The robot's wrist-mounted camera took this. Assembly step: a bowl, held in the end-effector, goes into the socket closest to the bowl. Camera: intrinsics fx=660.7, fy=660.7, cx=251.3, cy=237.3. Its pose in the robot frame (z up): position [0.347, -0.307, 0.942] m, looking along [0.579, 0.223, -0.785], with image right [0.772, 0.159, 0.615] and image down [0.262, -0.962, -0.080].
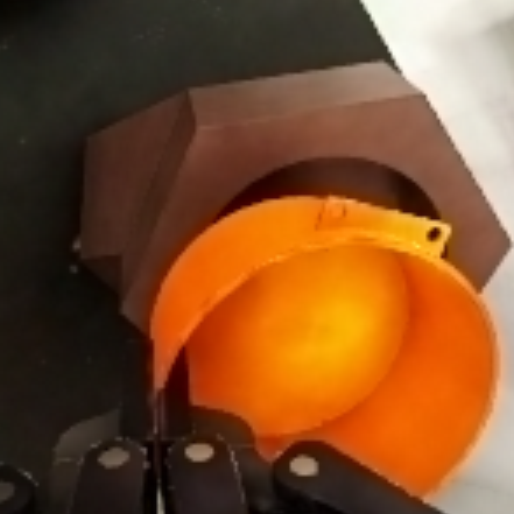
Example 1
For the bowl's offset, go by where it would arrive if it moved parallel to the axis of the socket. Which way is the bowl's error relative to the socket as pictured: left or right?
Left
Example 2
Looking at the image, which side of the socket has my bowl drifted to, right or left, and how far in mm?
Left, 15.7 mm
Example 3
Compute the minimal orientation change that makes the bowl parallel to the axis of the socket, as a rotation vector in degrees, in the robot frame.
[8, -1, 2]
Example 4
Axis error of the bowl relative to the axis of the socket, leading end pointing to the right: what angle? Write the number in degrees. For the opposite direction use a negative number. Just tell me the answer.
-6
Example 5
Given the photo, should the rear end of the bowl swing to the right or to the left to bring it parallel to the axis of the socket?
Left
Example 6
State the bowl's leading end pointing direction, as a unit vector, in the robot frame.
[0.27, 0.51, -0.82]
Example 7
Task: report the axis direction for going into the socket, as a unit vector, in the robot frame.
[0.26, 0.63, -0.73]
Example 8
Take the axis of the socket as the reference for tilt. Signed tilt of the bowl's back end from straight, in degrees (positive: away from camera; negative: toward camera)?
-6°
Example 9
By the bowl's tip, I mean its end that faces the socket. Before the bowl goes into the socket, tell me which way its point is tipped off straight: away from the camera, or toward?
Away
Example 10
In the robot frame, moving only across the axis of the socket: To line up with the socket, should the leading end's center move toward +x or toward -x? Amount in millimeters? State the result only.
16.1 mm +x
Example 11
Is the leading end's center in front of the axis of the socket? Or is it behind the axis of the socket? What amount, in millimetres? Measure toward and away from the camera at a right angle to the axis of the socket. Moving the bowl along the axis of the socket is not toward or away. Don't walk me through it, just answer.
8.9 mm in front
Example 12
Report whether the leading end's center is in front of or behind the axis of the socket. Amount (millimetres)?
8.9 mm in front
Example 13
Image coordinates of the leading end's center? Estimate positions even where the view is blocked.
(285, 323)
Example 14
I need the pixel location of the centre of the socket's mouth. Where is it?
(322, 278)
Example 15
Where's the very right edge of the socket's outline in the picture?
(445, 230)
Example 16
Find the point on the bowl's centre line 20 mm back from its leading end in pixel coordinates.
(305, 358)
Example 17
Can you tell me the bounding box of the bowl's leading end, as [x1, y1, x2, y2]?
[155, 198, 407, 433]
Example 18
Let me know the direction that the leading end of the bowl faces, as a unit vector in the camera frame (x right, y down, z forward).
[-0.21, -0.35, 0.91]
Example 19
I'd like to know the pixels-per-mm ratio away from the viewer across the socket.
2.5
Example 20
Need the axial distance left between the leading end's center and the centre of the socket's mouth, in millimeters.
26.6
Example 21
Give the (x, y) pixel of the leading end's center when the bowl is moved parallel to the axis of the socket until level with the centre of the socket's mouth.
(269, 274)
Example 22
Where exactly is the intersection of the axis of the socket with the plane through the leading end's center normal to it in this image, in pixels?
(344, 326)
